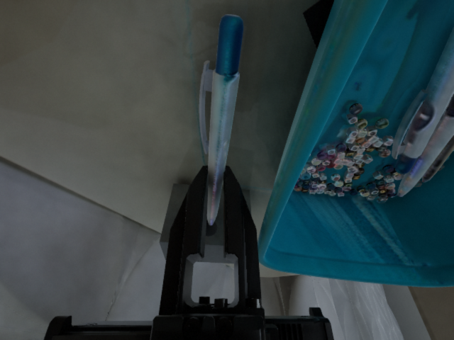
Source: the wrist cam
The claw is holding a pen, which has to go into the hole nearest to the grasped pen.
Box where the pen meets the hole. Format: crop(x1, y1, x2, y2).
crop(160, 150, 260, 250)
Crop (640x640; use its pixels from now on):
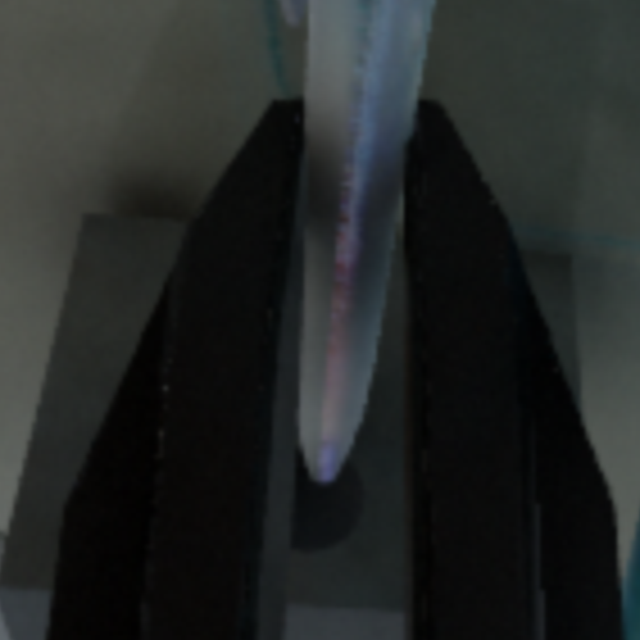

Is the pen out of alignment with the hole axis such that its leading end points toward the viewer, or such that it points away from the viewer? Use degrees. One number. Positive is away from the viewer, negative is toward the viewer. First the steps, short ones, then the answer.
If it were straight, the pen would be seen about 26° from end-on
It's seen about 29° from end-on
Its back end leans 29 - 26 = 3° away from the viewer, so its leading end points toward the viewer
Answer: -3

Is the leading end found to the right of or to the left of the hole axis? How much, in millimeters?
Right, 1.5 mm

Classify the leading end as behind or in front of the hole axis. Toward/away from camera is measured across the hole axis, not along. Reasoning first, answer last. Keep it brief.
Leading end at (323, 472), hole at (308, 497)
Gap along the axis ≈ 2.2 mm
Pushed straight in, it lands at (322, 479)
Its miss has a component of 19.0 px away from the viewer
Scale that way ≈ 7.06 px/mm
Offset = 19.0 / 7.06 = 2.7 mm
Answer: Behind

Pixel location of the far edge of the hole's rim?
(315, 445)

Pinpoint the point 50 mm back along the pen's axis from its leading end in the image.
(347, 232)

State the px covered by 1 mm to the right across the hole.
7.5

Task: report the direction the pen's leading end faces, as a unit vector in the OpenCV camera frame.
[-0.11, 0.70, 0.71]

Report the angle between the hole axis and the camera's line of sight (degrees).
25 degrees

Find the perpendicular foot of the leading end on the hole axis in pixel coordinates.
(309, 490)

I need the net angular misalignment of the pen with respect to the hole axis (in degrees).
3 degrees

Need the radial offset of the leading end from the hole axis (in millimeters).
3.1 mm
